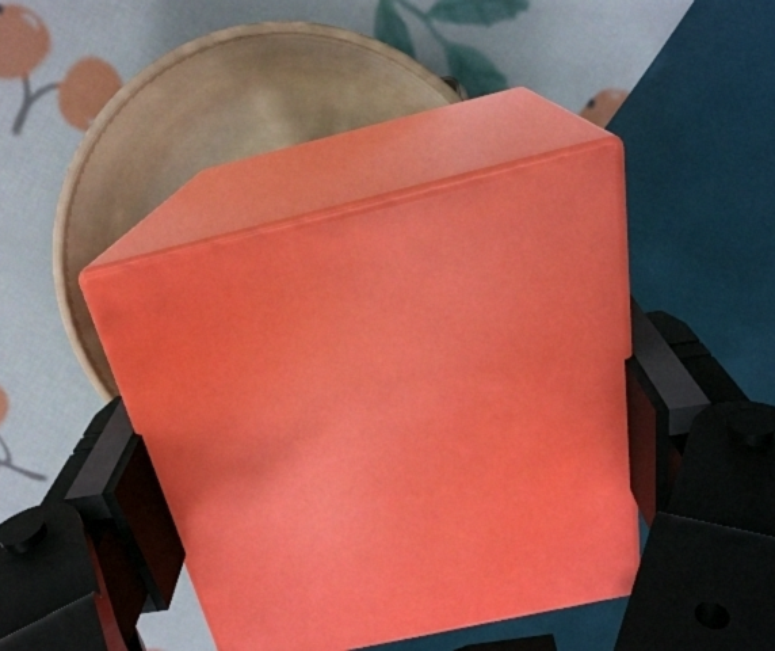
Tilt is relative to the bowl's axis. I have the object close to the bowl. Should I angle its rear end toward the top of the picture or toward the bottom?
Top
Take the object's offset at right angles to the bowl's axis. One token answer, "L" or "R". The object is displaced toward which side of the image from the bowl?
R
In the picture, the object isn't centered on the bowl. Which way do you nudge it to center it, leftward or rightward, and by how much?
Leftward, 24 mm
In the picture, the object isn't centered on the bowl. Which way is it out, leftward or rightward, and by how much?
Rightward, 24 mm
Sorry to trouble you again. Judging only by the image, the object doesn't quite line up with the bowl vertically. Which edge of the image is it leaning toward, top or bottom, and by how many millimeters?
Bottom, 1 mm
